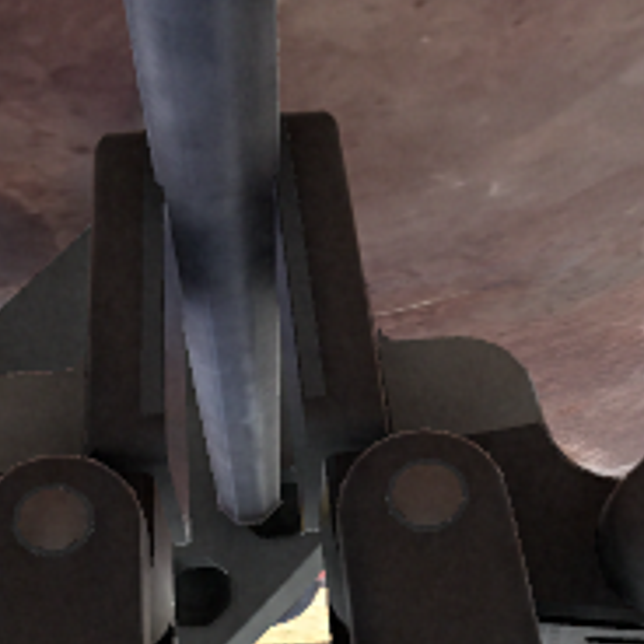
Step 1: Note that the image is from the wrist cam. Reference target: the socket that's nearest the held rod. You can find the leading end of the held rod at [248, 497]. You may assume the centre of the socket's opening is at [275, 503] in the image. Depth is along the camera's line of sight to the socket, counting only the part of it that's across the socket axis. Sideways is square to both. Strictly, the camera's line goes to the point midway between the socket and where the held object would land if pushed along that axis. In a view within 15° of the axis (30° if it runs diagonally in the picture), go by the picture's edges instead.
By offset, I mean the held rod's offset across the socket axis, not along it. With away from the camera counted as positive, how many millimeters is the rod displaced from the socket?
3.2 mm
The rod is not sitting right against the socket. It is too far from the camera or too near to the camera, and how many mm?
Too far from the camera, by 3.2 mm.
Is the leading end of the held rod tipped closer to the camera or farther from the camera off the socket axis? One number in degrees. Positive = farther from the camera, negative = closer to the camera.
4
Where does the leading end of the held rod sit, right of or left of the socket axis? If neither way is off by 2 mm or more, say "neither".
Left
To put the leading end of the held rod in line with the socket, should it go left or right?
Right
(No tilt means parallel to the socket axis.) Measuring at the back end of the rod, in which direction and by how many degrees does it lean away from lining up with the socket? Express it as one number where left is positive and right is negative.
-7°
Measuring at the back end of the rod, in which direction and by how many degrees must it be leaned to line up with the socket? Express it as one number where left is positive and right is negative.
+7°
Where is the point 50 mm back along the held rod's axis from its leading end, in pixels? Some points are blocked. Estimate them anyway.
[240, 417]
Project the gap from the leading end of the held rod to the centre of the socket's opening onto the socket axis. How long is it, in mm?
Hard to tell at this size: about 0 to 14 mm. A closer look would help.
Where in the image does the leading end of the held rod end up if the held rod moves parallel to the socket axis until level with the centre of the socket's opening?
[250, 501]
